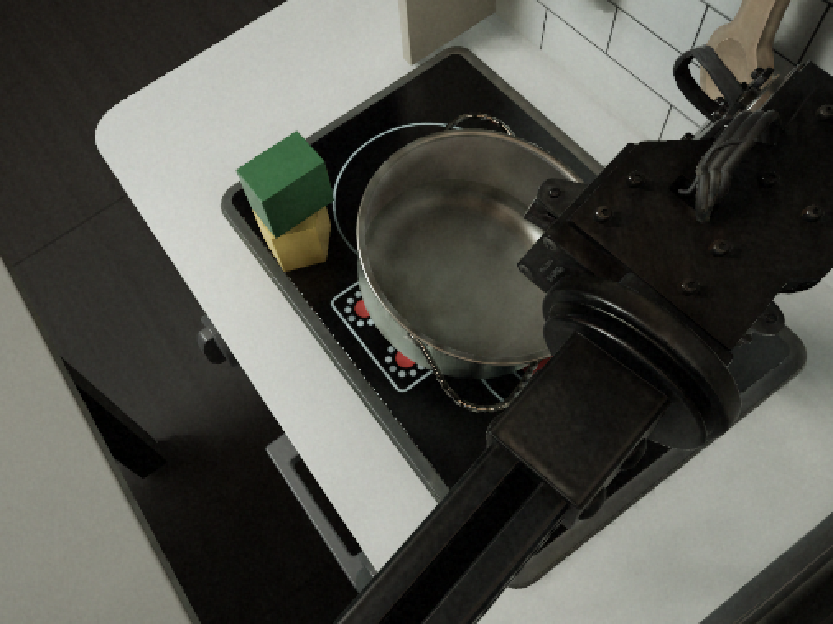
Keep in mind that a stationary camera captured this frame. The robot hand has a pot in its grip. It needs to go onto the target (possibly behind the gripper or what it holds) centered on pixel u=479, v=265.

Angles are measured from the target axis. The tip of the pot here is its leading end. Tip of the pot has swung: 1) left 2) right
1

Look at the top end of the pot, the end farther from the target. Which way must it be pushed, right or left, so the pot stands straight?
Left

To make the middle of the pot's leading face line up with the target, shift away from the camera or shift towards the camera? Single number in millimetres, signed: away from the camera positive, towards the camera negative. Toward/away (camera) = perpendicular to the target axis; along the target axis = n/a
21.6

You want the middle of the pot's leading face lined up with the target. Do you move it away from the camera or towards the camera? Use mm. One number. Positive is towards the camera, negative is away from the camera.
-21.6

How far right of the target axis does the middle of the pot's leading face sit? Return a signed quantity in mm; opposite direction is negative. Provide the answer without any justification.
-10.4

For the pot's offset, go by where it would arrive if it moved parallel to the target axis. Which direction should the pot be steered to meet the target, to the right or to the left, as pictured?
It should be steered to the right.

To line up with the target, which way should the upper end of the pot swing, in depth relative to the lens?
Away from the lens

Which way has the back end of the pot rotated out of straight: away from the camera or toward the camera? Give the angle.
Toward the camera, 3.0°

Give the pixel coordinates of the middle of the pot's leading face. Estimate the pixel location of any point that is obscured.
(459,281)

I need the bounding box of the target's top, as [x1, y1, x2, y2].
[226, 50, 796, 573]

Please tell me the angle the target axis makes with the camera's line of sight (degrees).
27.6

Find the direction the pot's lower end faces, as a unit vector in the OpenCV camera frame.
[-0.07, 0.44, 0.90]

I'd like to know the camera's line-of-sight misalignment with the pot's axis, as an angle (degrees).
26.6

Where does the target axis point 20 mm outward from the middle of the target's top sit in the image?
(480,248)

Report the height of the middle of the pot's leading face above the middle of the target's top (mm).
23.1

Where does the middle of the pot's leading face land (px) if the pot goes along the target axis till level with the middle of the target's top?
(459,300)

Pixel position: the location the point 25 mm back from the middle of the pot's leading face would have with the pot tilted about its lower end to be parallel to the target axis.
(459,258)

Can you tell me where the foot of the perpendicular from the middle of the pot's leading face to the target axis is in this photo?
(480,245)
